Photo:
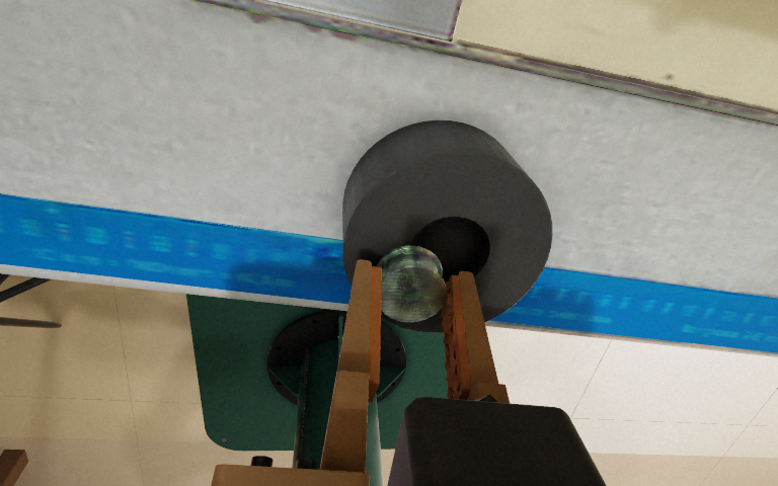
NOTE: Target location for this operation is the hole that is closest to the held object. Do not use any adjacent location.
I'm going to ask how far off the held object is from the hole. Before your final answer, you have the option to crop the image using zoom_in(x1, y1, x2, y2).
zoom_in(260, 100, 520, 360)
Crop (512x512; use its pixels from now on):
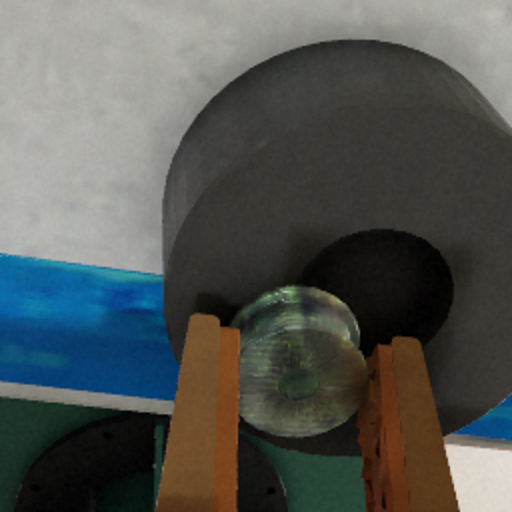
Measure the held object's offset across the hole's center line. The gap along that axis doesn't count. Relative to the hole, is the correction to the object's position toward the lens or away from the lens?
Toward the lens
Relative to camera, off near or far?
Far
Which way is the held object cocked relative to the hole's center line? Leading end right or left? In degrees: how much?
right, 3°
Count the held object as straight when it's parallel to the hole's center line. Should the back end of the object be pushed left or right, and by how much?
Right, 3°
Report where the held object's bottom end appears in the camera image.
(293, 340)
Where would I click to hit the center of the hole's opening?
(372, 301)
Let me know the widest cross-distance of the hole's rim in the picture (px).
165 px
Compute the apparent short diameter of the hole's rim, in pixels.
135 px
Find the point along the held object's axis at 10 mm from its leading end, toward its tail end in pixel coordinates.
(298, 381)
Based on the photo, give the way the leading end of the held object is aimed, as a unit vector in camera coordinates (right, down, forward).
[-0.04, -0.54, 0.84]
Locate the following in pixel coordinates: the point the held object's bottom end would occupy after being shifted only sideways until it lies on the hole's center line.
(374, 306)
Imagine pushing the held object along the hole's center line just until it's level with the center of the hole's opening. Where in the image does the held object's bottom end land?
(291, 335)
